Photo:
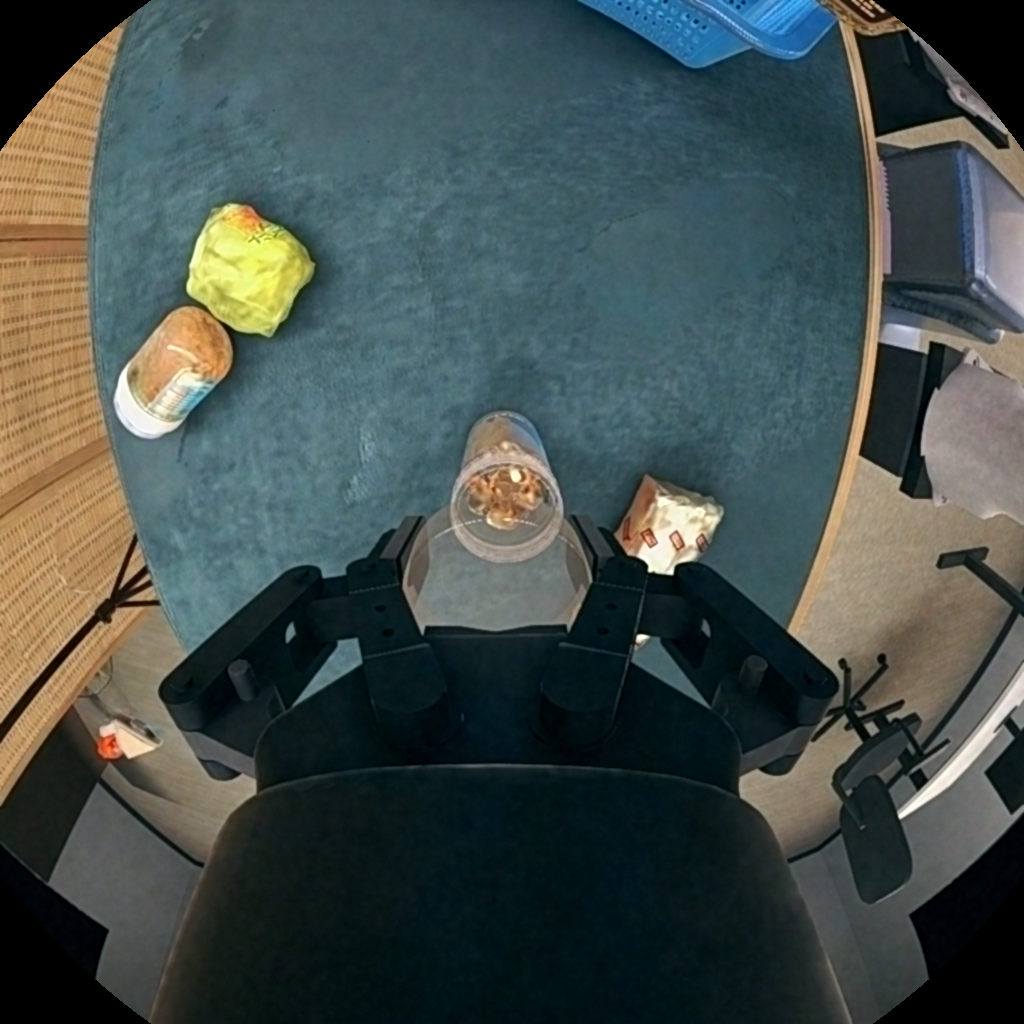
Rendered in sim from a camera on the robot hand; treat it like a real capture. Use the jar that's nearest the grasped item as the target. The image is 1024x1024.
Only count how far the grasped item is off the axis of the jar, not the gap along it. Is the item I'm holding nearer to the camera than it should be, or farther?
It's nearer than it should be.
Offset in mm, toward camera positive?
16.7 mm
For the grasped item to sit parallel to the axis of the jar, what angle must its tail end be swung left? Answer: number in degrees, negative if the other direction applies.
0
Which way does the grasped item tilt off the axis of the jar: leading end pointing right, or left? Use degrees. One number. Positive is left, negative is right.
0
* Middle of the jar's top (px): (506, 514)
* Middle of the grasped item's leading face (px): (497, 572)
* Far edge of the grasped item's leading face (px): (500, 637)
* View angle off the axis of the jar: 26 degrees
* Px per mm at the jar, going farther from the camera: 1.9
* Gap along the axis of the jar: 74.9 mm
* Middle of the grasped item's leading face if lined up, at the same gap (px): (511, 613)
